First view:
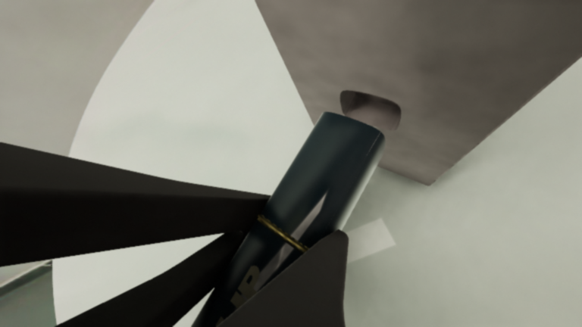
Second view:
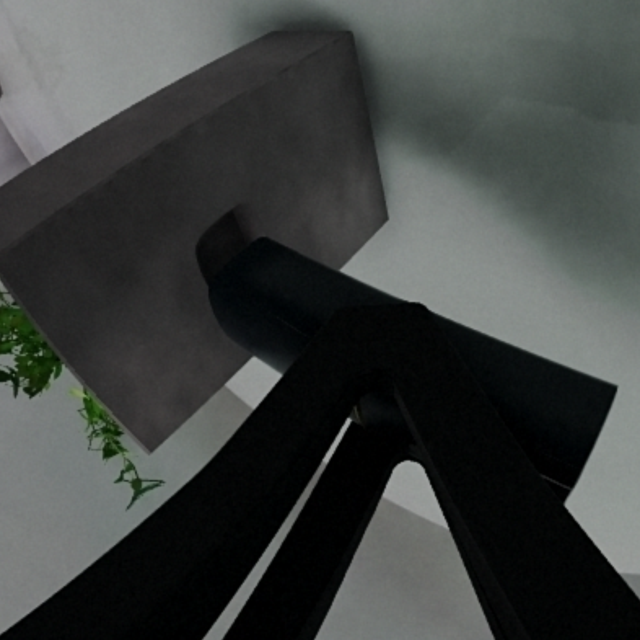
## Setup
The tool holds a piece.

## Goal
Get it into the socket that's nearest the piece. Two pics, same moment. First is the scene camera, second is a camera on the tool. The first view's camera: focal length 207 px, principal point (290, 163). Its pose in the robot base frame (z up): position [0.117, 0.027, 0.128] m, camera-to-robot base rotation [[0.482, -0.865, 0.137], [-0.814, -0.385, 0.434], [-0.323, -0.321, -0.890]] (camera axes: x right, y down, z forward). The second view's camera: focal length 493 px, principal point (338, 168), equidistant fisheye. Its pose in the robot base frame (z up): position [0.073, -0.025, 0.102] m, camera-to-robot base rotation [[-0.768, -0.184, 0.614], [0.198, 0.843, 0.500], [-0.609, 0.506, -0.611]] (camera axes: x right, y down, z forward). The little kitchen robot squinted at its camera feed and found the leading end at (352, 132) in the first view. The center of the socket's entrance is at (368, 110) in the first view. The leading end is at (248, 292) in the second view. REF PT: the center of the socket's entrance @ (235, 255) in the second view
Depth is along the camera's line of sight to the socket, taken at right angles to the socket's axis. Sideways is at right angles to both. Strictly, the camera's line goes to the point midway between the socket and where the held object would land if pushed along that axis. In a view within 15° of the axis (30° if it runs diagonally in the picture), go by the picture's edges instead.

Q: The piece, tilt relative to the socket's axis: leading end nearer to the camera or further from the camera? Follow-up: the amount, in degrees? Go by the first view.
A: 1 degree further

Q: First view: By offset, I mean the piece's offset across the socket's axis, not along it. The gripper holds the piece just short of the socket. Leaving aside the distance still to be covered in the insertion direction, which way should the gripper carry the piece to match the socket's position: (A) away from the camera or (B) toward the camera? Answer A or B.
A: A

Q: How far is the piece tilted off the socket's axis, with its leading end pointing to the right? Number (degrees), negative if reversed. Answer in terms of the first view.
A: 2

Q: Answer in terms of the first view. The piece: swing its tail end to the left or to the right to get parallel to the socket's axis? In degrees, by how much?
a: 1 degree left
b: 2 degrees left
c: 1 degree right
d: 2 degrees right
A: d
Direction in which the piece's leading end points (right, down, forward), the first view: [0.52, -0.84, 0.14]
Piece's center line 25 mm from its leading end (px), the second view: (338, 344)
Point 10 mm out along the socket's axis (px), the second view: (263, 268)
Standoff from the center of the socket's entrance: 13.1 mm
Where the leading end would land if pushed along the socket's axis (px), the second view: (211, 272)
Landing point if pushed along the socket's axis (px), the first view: (370, 99)

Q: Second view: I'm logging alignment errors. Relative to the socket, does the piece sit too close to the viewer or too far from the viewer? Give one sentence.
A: It sits too close to the viewer.
